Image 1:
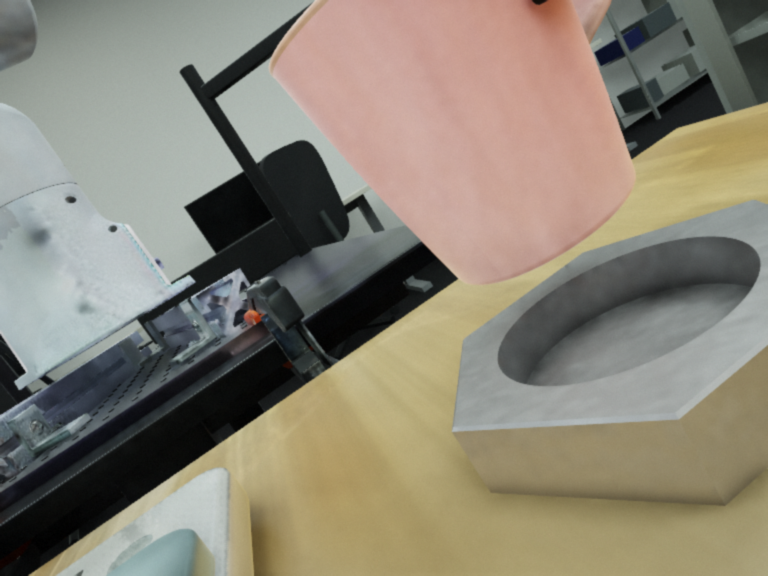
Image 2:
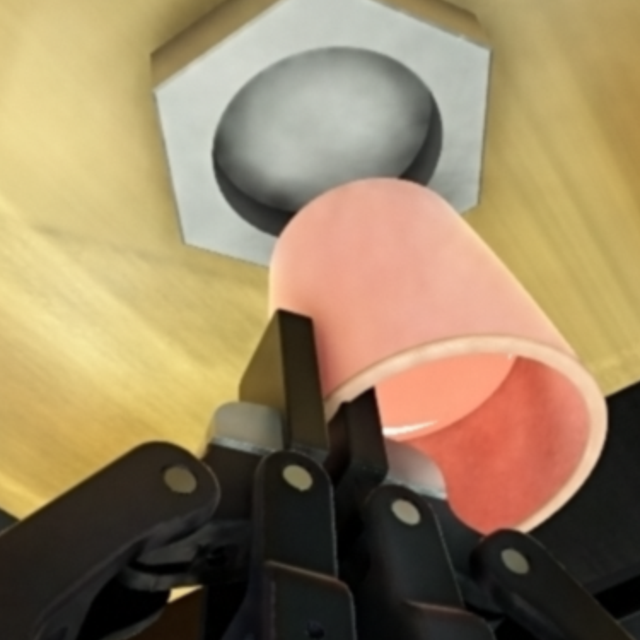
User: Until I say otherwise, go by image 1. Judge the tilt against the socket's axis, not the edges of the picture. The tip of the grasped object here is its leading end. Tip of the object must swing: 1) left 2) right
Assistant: 1
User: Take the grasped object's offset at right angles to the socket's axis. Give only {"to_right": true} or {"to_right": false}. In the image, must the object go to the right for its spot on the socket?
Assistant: {"to_right": true}
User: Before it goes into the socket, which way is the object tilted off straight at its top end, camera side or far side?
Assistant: Camera side
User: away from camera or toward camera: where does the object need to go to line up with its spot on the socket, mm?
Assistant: toward camera, 20 mm
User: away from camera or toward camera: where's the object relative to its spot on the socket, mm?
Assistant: away from camera, 20 mm
